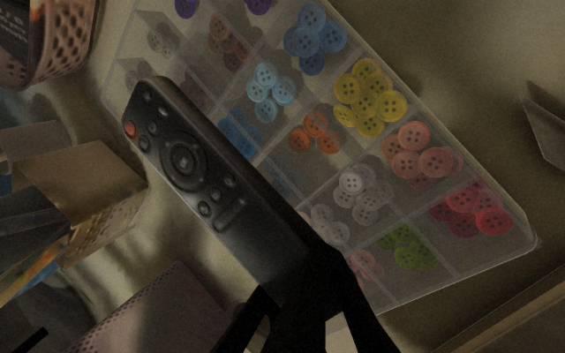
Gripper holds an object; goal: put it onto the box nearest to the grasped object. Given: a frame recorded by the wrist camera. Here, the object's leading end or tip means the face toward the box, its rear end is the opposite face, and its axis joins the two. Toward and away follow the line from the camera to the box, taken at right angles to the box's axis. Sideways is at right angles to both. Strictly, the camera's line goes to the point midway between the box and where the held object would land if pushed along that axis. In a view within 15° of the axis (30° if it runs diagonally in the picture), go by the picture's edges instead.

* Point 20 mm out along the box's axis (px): (236, 167)
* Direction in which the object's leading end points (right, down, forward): [0.42, -0.32, 0.85]
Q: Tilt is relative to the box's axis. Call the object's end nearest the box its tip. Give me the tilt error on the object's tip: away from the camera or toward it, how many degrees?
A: Away from the camera, 3°
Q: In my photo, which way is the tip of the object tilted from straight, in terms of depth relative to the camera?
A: Away from the camera
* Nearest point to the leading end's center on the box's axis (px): (256, 155)
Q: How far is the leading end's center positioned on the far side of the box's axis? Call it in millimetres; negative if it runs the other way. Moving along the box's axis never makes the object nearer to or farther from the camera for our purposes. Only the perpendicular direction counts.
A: +21.6
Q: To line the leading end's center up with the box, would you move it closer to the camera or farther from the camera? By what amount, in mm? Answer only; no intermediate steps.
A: Closer, 21.6 mm
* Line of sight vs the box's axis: 36°
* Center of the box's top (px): (260, 152)
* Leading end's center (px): (241, 195)
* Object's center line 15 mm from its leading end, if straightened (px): (223, 208)
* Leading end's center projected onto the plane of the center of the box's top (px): (246, 192)
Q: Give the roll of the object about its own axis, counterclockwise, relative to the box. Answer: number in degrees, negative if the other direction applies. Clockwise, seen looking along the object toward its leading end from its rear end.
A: +2
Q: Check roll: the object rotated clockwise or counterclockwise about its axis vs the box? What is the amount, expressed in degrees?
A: Counterclockwise, 2°
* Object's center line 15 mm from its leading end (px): (224, 207)
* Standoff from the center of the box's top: 4.1 mm
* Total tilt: 3°
